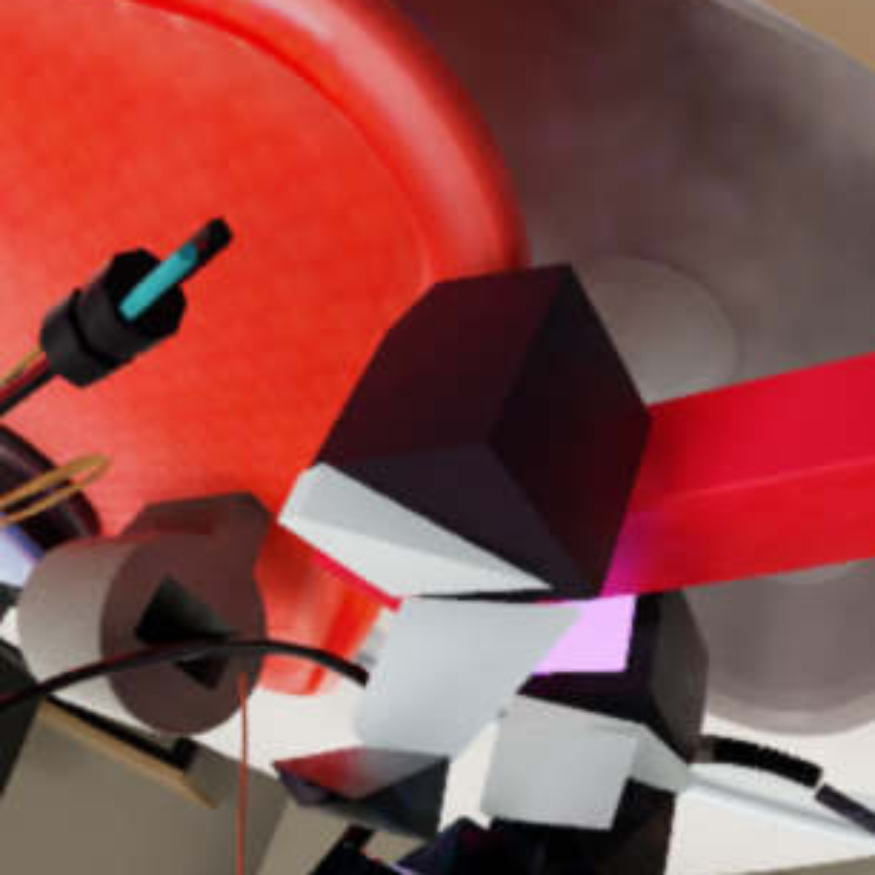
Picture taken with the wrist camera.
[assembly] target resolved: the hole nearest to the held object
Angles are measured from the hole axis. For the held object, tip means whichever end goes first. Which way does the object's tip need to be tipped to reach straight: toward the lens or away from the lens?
Away from the lens, by 3°.
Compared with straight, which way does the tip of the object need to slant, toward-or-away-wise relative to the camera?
Away from the camera
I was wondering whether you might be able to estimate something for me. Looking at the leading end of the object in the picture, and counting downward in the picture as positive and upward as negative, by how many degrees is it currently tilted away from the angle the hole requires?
+6°
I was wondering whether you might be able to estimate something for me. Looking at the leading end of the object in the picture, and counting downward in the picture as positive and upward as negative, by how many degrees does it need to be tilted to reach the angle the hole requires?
-6°
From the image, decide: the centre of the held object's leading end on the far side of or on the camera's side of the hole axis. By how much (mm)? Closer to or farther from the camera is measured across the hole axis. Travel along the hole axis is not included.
12 mm to the camera's side
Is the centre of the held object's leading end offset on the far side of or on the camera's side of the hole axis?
Camera's side
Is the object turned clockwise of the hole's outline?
No.
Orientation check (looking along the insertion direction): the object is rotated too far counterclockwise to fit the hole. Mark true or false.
True
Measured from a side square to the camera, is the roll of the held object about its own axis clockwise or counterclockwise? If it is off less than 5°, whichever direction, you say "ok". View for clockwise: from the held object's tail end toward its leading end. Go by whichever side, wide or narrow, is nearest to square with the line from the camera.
Clockwise
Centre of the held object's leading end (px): (369, 555)
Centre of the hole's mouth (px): (189, 634)
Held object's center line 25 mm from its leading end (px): (502, 532)
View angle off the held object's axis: 51°
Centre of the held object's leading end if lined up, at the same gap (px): (414, 656)
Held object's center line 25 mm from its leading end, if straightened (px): (497, 549)
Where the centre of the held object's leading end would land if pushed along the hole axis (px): (150, 561)
